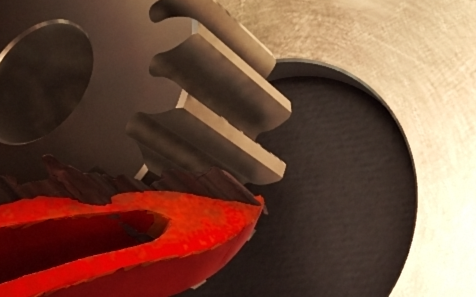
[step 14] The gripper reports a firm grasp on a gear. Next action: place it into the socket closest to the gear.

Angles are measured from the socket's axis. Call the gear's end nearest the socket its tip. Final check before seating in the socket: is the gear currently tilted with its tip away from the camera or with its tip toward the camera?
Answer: It is tilted with its tip 4° toward the camera.
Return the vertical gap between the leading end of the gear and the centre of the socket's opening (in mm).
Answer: 26 mm
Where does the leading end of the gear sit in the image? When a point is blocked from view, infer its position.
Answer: (155, 151)
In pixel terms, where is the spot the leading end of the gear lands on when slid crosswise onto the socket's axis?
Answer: (187, 160)
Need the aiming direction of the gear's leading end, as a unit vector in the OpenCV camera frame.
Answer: [0.36, 0.49, 0.79]
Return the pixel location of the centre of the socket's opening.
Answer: (265, 204)
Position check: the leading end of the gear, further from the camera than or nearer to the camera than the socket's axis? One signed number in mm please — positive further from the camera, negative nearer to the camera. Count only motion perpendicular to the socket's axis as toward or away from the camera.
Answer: +5
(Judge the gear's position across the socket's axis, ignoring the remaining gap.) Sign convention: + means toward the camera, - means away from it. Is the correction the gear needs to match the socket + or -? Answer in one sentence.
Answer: The correction is +.
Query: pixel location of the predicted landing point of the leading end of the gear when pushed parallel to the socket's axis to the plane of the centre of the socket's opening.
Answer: (237, 196)
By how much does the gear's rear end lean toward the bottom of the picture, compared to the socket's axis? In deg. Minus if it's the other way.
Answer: -1
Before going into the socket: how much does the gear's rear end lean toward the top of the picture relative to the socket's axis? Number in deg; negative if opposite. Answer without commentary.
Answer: +1
